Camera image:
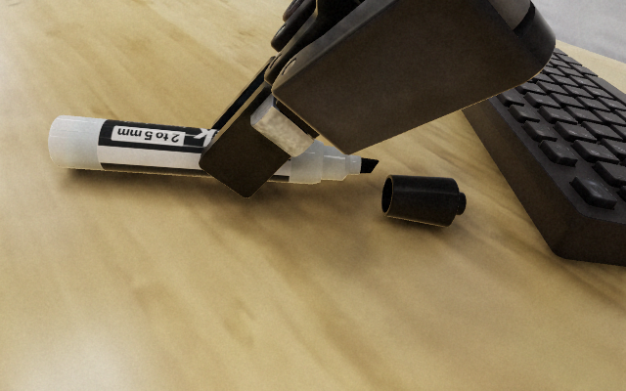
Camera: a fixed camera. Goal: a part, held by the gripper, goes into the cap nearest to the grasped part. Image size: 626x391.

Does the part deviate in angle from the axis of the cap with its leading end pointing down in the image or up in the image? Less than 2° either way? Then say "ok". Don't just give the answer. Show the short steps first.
Leading end at [378, 164]
50 mm back along its center line: [240, 153]
If it were straight, that would be at [240, 147]
The difference has a component of 6.1 px down in the image
At about 2.81 px/mm, that's 6.1 / 2.81 = 2.2 mm
Its back end leans asin(2.2 / 50) = 3° that way, so its leading end points up in the image
So: Up

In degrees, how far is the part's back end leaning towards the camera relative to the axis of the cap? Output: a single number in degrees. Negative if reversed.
-2

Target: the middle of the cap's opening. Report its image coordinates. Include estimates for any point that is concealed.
[387, 195]

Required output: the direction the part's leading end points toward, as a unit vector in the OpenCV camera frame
[1.00, 0.08, 0.06]

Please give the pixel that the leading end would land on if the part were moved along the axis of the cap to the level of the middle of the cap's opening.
[390, 166]
